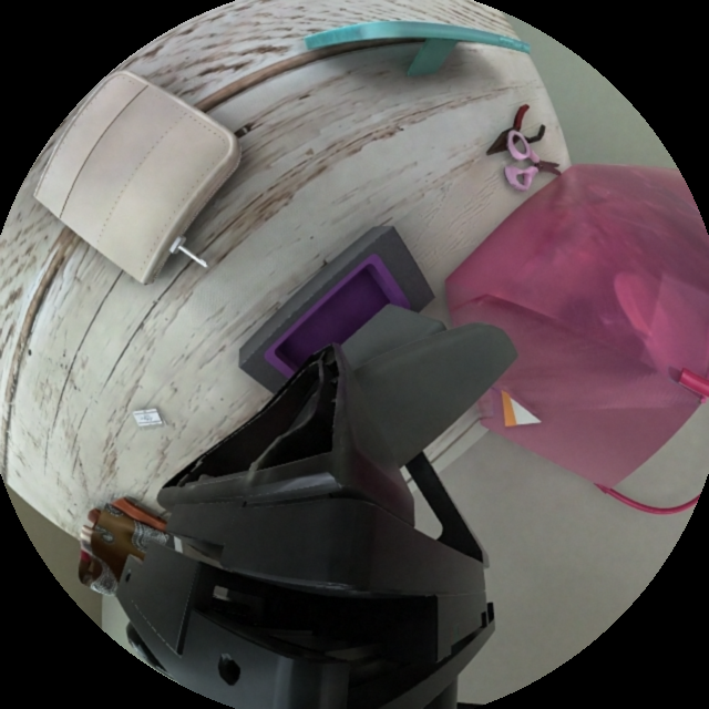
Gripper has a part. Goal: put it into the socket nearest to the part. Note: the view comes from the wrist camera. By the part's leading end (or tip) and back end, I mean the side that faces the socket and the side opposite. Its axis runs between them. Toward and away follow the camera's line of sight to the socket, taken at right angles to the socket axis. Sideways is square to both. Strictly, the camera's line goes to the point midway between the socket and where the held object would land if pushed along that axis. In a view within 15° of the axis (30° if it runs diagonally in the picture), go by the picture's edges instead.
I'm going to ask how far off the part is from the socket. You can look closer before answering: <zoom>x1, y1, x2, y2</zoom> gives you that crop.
<zoom>180, 200, 490, 510</zoom>
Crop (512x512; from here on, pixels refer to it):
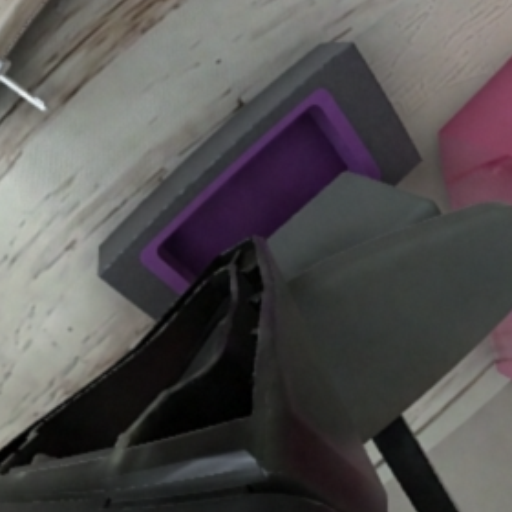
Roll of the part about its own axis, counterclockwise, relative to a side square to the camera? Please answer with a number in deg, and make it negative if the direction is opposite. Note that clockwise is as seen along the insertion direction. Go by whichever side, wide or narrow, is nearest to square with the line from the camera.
-3
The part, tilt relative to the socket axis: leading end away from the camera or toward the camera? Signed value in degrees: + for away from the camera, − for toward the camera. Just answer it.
7
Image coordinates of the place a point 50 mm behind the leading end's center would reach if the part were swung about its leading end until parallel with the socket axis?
(373, 348)
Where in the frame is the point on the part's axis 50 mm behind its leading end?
(364, 334)
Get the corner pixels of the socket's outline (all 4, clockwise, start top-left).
(152, 251), (316, 100), (371, 181), (227, 315)
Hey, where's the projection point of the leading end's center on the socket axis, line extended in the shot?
(275, 219)
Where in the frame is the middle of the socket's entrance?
(268, 213)
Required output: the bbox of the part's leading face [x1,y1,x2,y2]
[196, 168, 392, 357]
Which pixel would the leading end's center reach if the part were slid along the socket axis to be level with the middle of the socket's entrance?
(292, 259)
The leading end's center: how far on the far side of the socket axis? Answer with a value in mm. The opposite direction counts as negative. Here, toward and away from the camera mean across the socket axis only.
20.9
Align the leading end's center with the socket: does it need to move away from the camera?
No
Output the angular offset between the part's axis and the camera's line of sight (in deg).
28°
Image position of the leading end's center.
(299, 267)
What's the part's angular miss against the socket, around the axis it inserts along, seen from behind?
2 degrees clockwise
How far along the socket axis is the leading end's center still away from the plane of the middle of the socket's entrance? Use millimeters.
6.7 mm
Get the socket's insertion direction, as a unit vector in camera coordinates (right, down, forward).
[-0.38, -0.41, 0.83]
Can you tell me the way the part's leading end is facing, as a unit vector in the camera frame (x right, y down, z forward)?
[-0.31, -0.32, 0.90]
